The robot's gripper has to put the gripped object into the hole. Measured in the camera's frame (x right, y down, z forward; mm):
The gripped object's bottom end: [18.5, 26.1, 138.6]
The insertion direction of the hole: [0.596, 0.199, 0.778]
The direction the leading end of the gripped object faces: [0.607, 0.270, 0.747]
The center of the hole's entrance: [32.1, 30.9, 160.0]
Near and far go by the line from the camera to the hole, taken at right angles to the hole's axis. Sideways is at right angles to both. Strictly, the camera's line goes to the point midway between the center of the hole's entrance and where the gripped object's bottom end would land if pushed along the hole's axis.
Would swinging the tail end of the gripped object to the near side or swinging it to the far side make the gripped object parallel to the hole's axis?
near side
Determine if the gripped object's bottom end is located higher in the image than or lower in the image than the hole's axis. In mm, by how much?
lower, 0.3 mm
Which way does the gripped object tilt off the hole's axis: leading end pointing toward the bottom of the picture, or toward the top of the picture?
down
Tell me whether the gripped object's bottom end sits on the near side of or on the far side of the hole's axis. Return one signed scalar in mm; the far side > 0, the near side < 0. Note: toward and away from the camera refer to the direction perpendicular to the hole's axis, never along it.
-2.2
